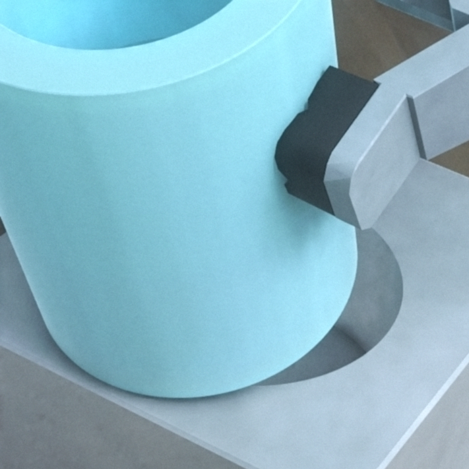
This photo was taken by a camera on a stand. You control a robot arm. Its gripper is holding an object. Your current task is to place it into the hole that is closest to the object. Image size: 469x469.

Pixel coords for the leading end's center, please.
(198, 264)
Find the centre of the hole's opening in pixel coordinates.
(249, 276)
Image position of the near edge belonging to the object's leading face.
(198, 397)
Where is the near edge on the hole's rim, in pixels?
(248, 385)
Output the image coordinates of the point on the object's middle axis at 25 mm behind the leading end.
(177, 181)
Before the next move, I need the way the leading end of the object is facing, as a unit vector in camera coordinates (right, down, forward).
[0.03, 0.58, 0.81]
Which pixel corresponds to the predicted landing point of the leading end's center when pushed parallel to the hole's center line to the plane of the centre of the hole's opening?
(197, 296)
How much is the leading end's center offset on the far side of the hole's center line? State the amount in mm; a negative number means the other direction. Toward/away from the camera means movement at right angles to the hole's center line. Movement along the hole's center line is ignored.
-6.6
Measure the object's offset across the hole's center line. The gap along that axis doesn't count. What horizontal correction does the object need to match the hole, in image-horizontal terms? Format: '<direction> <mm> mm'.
right 10.4 mm
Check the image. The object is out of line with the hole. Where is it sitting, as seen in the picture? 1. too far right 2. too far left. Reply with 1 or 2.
2
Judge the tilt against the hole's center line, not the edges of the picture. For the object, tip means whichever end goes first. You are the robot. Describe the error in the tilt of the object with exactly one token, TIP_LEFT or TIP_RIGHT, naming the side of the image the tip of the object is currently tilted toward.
TIP_RIGHT
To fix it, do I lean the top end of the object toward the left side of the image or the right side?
Right side
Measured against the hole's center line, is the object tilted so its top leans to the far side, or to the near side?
Near side
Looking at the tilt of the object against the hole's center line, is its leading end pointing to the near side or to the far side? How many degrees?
12° to the far side
